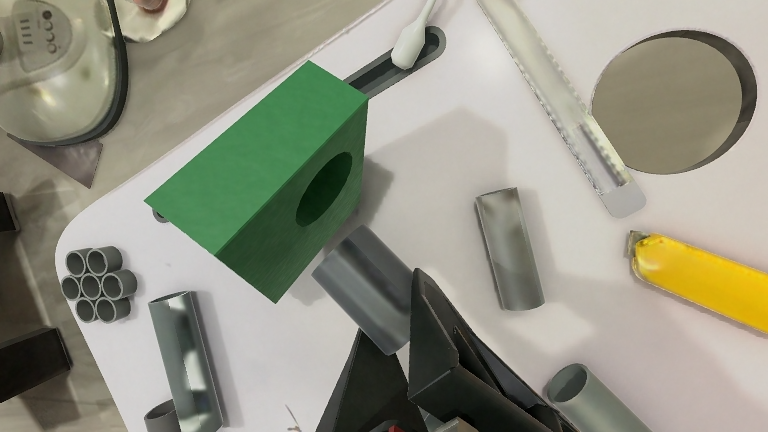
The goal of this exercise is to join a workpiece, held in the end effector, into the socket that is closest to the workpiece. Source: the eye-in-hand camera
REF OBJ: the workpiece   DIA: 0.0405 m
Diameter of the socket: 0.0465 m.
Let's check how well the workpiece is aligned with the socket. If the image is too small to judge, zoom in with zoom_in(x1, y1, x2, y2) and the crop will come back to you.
zoom_in(160, 60, 450, 350)
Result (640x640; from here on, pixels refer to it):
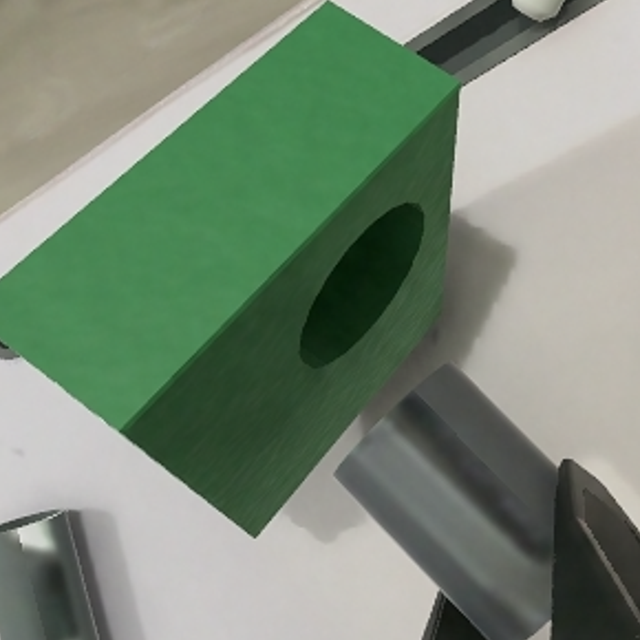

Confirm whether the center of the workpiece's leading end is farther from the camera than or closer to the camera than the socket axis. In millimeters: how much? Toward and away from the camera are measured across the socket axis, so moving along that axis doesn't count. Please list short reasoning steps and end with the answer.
Leading end at (394, 419), socket at (365, 287)
Gap along the axis ≈ 21.6 mm
Pushed straight in, it lands at (326, 370)
Its miss has a component of 17.0 px farther from the camera
Scale that way ≈ 1.31 px/mm
Offset = 17.0 / 1.31 = 13.0 mm
Final answer: Farther, 13.0 mm

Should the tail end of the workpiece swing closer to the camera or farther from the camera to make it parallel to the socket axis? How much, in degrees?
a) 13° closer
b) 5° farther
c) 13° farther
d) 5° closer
d

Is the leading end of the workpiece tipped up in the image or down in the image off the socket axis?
Up
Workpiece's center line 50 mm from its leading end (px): (537, 565)
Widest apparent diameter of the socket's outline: 198 px
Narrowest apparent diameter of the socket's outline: 66 px
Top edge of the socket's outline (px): (423, 209)
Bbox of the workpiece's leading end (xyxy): [333, 360, 453, 477]
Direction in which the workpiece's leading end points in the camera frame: [-0.71, -0.70, 0.08]
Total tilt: 11°
